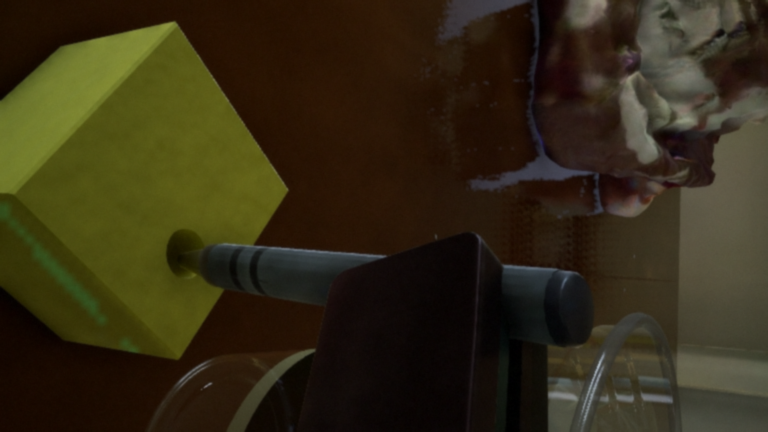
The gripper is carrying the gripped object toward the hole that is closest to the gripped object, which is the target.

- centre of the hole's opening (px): [186, 253]
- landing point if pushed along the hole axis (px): [177, 259]
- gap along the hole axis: 1 mm

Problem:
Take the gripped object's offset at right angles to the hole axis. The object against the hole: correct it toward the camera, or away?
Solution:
away
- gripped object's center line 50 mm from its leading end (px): [370, 280]
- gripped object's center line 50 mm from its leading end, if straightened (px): [414, 273]

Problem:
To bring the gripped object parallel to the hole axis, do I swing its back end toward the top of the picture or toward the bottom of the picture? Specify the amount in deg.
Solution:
up, 1°

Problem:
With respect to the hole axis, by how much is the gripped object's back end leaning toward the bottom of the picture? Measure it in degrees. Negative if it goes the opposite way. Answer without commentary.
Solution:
1

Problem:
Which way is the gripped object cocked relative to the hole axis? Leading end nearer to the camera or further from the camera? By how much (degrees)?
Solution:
further, 11°
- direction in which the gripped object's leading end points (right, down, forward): [-0.71, -0.01, 0.70]
